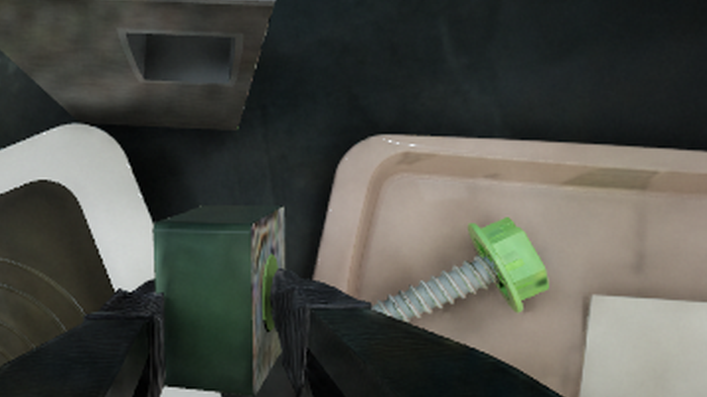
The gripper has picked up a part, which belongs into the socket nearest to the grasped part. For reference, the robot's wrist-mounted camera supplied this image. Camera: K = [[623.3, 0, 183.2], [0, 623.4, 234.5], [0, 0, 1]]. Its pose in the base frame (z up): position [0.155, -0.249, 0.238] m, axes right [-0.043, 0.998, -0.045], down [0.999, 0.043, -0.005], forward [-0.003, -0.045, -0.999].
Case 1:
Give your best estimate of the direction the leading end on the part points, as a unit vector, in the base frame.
[-0.99, -0.07, 0.15]
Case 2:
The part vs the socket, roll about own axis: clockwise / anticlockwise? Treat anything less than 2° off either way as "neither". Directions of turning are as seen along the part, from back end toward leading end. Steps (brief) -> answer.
Across its leading end, its midline runs from (181,212) to (269,213)
Matched to the socket, that would run from (178,214) to (270,212)
So it's rolled about 17° anticlockwise
Answer: Anticlockwise
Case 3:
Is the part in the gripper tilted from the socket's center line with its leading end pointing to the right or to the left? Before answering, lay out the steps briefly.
Leading end at (224,213)
30 mm back along its center line: (227,335)
If it were straight, that would be at (217,340)
The difference has a component of 10.0 px to the right
At about 4.18 px/mm, that's 10.0 / 4.18 = 2.4 mm
Its back end leans asin(2.4 / 30) = 5° that way, so its leading end points to the left
Answer: Left
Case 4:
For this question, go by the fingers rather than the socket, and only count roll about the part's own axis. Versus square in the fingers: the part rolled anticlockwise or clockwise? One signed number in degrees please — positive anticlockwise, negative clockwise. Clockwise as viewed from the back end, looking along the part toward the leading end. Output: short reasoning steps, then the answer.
Across its leading end, its midline runs from (181,212) to (269,213)
Square in the fingers, that would run from (178,214) to (270,211)
So it's rolled about 18° anticlockwise
Answer: +18
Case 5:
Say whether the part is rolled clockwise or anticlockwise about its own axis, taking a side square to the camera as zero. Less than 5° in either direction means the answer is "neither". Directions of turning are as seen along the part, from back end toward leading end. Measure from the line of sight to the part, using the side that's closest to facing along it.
Anticlockwise
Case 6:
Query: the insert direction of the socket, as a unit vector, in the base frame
[-1.00, 0.01, 0.00]
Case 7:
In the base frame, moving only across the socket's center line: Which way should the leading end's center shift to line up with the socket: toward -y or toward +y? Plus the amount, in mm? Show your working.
Move to the right ≈ -11.6 mm, along [0.01, 1.00, -0.02]
Move away from the viewer ≈ 0.0 mm, along [0.00, -0.02, -1.00]
y: -11.6 × 1.0 + 0.0 × -0.02 = -11.6 mm
Answer: -y, 11.6 mm
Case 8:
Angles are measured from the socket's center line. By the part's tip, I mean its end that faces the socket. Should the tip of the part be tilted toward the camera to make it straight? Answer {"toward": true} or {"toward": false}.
{"toward": false}
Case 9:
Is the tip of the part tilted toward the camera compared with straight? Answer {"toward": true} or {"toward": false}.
{"toward": true}
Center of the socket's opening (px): (183,61)
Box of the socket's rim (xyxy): [123, 32, 237, 83]
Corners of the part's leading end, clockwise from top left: (152,222), (204,204), (284,205), (251,224)
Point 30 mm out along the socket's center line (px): (176,187)
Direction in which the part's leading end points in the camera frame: [-0.03, -0.99, -0.15]
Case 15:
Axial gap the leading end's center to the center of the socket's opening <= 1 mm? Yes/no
No
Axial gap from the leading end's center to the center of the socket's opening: 35.4 mm
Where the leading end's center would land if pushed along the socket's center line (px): (232,63)
